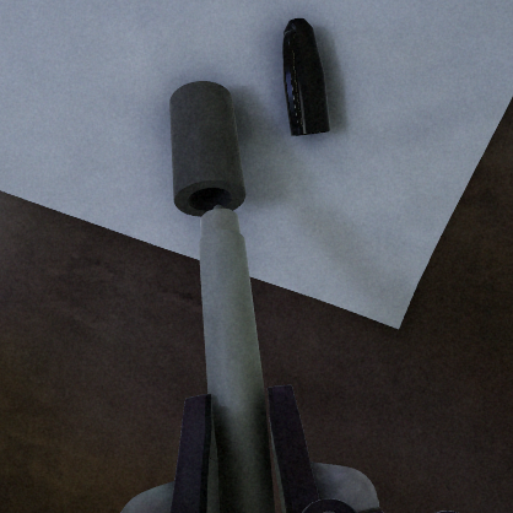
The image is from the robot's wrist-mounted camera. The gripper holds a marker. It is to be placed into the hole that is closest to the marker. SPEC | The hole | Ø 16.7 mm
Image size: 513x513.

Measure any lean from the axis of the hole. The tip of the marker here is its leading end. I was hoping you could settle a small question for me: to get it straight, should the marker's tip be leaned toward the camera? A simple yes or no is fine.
Yes
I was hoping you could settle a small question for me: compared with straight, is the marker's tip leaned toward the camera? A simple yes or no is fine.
No
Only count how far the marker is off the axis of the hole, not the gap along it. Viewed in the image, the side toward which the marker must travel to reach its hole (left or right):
Left
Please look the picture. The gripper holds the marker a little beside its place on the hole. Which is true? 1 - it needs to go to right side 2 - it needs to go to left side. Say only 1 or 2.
2
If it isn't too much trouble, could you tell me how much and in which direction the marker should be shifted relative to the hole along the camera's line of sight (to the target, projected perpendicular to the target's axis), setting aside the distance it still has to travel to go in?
3 mm away from the camera
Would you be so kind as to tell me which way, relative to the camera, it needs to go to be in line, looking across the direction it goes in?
Away from the camera
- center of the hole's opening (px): [210, 199]
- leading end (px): [218, 205]
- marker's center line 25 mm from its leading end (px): [223, 265]
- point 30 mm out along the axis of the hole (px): [217, 275]
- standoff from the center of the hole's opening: 5 mm
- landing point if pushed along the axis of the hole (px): [217, 194]
